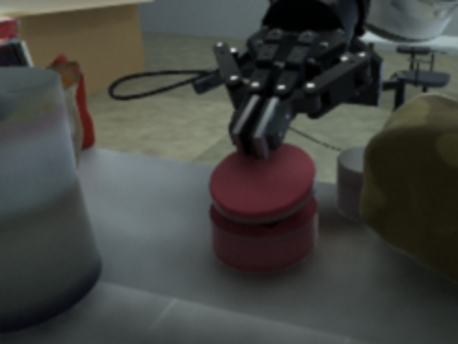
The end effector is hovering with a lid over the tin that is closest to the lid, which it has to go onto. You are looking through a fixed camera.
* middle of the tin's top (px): (264, 206)
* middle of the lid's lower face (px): (264, 183)
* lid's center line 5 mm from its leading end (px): (263, 177)
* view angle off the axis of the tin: 59°
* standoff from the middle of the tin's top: 0.012 m
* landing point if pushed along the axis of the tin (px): (265, 200)
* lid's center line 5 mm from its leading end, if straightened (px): (264, 176)
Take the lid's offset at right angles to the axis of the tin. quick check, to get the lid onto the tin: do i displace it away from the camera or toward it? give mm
toward the camera, 6 mm
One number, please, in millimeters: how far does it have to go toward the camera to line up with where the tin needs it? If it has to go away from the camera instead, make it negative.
+6 mm
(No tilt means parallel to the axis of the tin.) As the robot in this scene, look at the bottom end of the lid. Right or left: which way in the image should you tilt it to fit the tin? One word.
left
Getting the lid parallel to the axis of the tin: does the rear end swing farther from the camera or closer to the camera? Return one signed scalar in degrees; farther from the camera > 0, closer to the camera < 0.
+14
